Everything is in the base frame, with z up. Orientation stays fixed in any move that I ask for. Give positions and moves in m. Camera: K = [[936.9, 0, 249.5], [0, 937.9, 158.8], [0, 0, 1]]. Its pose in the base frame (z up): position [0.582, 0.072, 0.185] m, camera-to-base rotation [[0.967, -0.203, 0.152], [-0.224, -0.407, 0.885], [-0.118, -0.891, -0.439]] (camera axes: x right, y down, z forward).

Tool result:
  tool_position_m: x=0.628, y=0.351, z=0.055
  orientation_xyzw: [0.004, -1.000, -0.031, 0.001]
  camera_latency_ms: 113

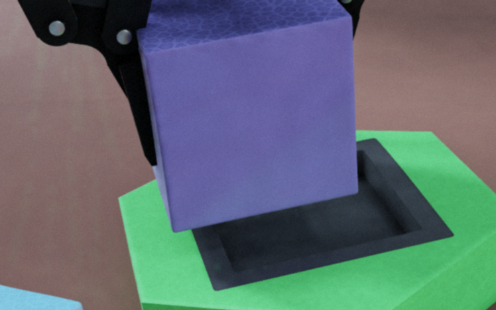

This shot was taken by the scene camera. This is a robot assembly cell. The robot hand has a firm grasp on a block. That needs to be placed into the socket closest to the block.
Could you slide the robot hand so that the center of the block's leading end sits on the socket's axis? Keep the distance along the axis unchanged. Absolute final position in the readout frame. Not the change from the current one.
x=0.646, y=0.348, z=0.055
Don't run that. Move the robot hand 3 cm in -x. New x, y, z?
x=0.598, y=0.351, z=0.055
